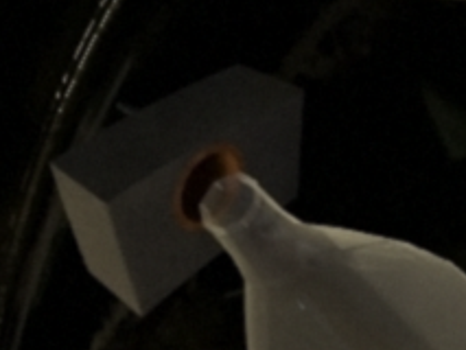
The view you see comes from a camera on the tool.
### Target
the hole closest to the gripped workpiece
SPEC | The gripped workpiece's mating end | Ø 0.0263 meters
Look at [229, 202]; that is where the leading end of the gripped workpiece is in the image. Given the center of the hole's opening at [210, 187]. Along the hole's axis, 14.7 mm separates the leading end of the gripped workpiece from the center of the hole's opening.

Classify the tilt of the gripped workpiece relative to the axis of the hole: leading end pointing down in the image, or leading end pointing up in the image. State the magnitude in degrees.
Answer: 11° up

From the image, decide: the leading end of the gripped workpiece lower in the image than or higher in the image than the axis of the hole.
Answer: Lower

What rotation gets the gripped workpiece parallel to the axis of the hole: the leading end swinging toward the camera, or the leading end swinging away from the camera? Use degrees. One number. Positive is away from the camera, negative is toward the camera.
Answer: -12

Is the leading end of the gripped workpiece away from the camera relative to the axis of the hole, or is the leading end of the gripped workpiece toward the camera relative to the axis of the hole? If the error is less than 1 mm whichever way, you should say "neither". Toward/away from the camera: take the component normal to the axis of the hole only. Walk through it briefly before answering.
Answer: Leading end at [229, 202], hole at [210, 187]
Gap along the axis ≈ 14.7 mm
Pushed straight in, it lands at [203, 187]
Its miss has a component of 5.6 px toward the camera
Scale that way ≈ 1.57 px/mm
Offset = 5.6 / 1.57 = 3.6 mm
=> Toward

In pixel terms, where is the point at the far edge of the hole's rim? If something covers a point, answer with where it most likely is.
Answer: [229, 198]

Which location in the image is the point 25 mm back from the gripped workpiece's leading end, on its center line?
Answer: [261, 237]

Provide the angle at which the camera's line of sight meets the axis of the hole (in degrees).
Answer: 51

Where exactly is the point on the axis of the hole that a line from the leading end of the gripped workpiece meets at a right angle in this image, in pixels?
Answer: [235, 202]
